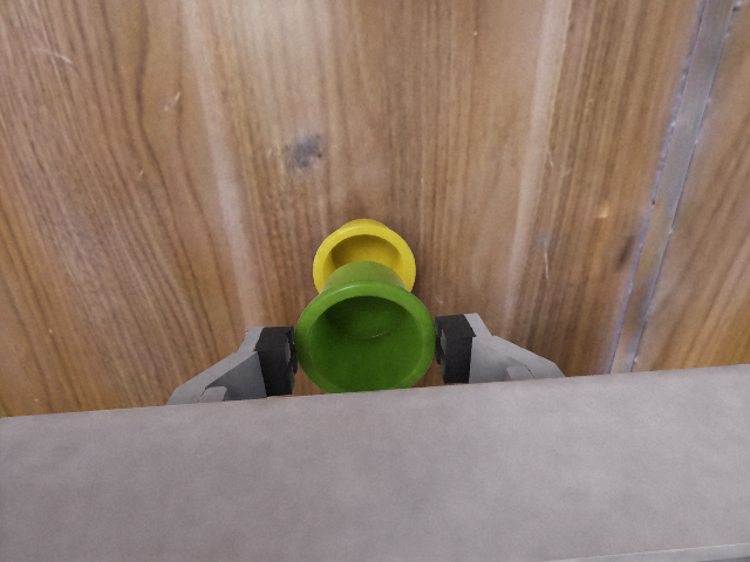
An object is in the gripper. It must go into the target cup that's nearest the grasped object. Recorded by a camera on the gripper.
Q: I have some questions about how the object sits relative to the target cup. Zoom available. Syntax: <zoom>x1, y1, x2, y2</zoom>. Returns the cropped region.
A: <zoom>280, 230, 480, 430</zoom>
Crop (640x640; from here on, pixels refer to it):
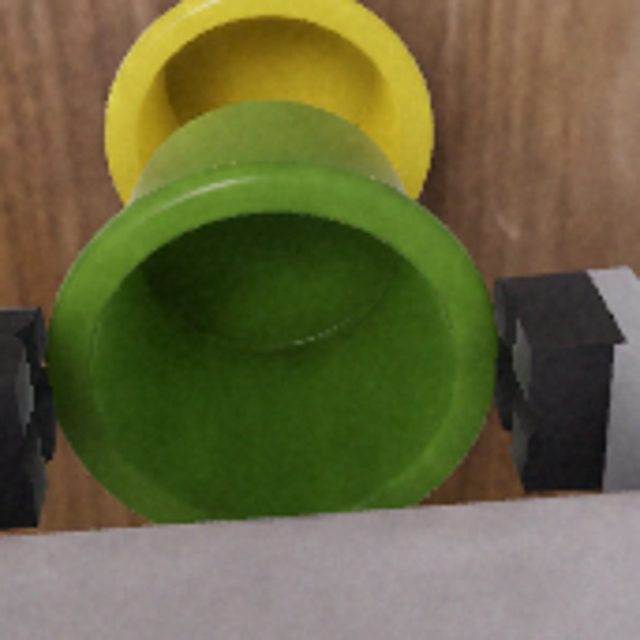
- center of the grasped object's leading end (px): (269, 229)
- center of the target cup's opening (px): (269, 145)
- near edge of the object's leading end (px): (267, 97)
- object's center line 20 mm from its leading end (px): (271, 303)
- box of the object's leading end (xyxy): [127, 97, 408, 348]
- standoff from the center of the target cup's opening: 34.8 mm
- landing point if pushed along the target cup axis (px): (268, 133)
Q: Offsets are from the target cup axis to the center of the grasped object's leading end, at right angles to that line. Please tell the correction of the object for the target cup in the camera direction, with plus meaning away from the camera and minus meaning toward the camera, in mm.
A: +2.1 mm
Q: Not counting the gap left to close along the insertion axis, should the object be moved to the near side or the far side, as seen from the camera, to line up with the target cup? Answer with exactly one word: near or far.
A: far
